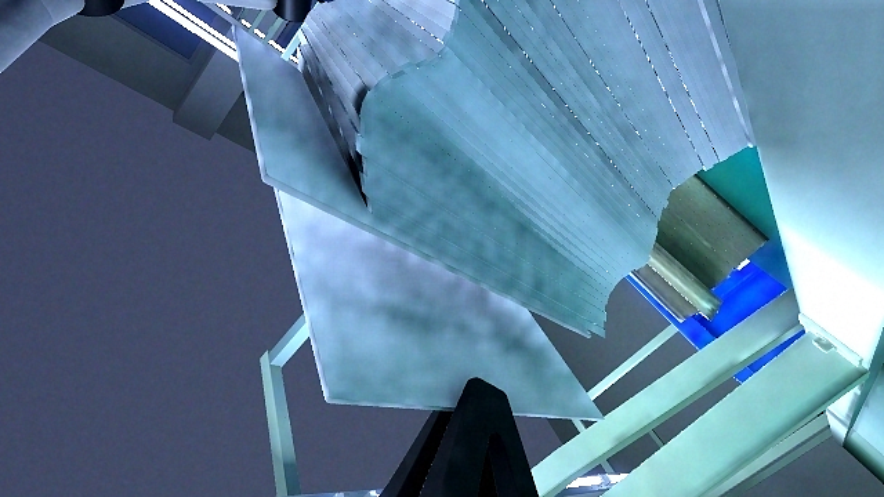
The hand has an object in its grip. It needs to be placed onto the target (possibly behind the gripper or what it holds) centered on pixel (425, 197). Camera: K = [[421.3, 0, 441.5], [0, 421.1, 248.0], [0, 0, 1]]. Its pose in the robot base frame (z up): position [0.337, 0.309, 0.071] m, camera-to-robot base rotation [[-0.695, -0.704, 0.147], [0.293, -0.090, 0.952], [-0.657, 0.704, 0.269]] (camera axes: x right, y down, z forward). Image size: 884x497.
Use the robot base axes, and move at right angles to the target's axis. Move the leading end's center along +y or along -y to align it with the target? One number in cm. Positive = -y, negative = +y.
0.7
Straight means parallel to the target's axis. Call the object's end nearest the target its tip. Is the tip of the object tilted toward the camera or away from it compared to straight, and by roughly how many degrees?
Toward the camera, 2°
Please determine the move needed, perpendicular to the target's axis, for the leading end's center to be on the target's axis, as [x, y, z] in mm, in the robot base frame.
[34.5, -6.7, 0.0]
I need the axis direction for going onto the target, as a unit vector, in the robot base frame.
[0.00, 0.00, -1.00]
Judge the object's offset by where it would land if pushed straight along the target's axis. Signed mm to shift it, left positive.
35 mm
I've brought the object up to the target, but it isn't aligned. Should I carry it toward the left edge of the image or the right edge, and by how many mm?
The left edge, 35 mm
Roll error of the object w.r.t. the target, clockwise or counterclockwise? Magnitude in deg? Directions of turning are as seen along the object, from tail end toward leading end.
Clockwise, 2°
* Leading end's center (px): [452, 294]
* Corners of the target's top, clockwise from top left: [229, 26], [476, 201], [590, 340], [258, 184]
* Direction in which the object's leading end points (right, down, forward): [0.66, -0.70, -0.29]
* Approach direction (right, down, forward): [0.66, -0.70, -0.27]
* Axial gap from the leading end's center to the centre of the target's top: 2.3 cm
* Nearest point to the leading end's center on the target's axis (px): [390, 237]
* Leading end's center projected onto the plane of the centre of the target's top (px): [489, 256]
